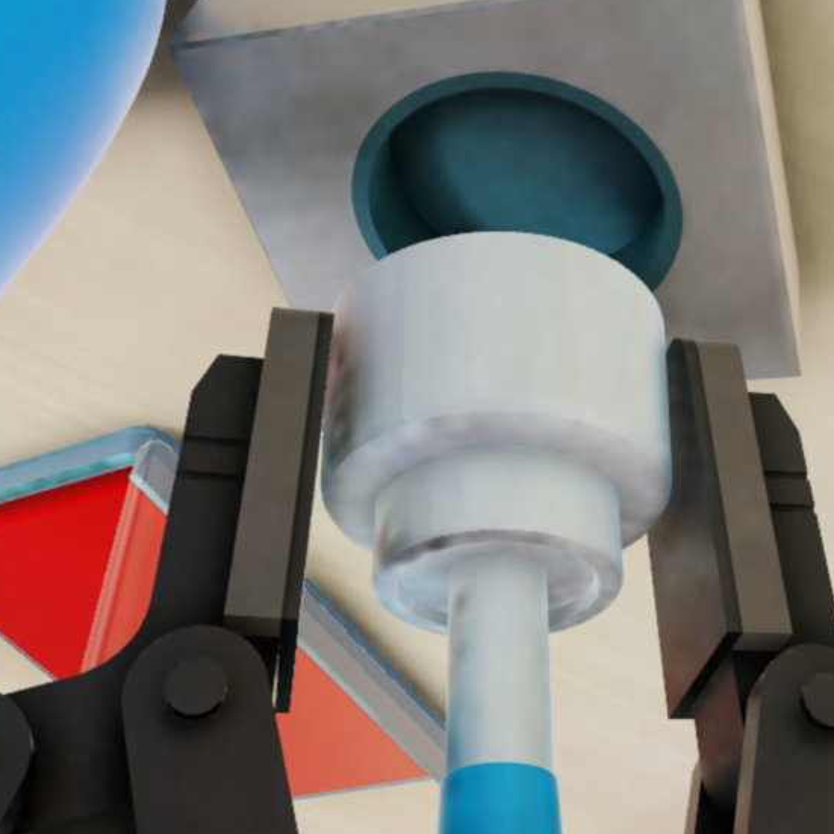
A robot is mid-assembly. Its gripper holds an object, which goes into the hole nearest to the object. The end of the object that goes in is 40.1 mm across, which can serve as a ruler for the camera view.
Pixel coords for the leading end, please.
(496, 338)
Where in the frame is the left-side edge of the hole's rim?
(368, 179)
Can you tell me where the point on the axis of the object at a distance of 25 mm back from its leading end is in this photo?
(499, 526)
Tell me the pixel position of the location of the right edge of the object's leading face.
(659, 350)
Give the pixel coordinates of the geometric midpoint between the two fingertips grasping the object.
(496, 407)
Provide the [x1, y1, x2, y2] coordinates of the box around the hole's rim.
[368, 87, 665, 324]
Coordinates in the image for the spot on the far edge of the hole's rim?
(490, 320)
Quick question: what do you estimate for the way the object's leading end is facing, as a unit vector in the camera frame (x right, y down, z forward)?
[-0.04, -0.77, 0.64]
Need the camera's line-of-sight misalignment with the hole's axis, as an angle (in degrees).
39 deg
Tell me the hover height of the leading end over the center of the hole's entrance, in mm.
27.6 mm
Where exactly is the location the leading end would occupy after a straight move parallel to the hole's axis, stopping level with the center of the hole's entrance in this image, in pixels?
(529, 199)
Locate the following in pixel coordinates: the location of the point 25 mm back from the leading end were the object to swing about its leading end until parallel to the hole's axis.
(458, 501)
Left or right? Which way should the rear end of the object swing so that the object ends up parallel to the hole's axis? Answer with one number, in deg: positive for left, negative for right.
11
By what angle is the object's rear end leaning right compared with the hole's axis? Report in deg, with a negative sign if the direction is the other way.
11
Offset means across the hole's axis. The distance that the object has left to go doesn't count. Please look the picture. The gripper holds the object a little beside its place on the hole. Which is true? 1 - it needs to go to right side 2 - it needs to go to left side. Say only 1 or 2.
2
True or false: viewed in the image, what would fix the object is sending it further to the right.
False
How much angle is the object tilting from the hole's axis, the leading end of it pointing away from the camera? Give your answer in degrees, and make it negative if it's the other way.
-8
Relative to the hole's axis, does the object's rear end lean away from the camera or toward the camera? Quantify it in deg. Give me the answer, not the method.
Away, 8 deg
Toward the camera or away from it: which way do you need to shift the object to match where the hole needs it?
Away
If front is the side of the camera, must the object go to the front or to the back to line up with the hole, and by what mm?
To the back, 3.3 mm.
